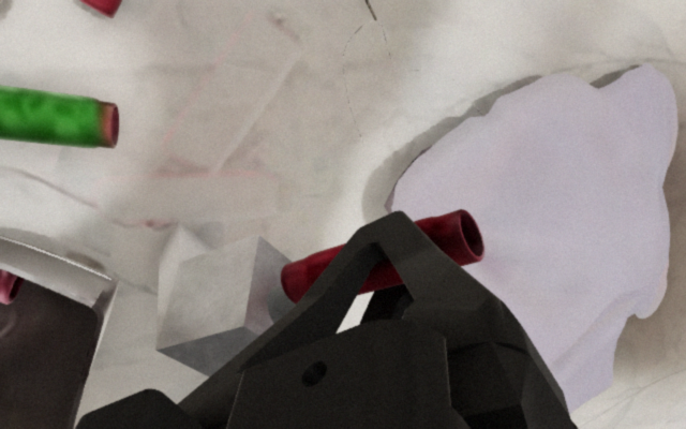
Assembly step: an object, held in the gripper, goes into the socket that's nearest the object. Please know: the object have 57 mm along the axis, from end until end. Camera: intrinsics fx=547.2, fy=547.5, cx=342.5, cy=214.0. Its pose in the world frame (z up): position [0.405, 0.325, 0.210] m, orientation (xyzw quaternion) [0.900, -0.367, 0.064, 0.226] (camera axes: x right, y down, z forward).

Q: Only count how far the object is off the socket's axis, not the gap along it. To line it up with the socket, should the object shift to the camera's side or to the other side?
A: the camera's side
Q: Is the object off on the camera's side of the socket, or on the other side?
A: the other side
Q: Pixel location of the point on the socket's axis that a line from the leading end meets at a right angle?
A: (299, 306)
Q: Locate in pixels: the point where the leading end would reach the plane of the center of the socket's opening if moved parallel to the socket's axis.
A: (282, 289)
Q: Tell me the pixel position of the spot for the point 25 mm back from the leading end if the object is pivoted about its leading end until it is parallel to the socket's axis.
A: (368, 263)
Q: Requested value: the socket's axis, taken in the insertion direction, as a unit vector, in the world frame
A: [-0.84, 0.15, -0.52]
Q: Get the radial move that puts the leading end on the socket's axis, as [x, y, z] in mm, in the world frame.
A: [-3.4, -3.7, 4.5]
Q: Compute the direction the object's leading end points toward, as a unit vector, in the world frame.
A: [-0.80, 0.09, -0.59]
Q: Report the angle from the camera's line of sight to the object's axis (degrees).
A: 51
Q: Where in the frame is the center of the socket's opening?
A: (285, 310)
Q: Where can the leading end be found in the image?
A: (296, 284)
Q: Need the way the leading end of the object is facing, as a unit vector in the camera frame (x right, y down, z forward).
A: [-0.80, 0.28, 0.53]
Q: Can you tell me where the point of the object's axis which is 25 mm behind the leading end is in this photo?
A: (364, 265)
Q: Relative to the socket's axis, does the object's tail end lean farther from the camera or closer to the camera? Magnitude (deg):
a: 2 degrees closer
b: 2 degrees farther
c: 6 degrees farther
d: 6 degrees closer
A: d
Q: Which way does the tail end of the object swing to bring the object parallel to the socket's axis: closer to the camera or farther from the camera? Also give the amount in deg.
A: 6 degrees farther
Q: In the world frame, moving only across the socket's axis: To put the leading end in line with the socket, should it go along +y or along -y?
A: -y
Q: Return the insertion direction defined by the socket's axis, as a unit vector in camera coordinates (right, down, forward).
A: [-0.85, 0.30, 0.44]
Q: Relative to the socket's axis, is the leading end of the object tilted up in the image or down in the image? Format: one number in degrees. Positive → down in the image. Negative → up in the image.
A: -1
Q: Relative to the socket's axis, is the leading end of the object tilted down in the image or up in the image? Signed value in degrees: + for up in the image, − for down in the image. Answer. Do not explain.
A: +1
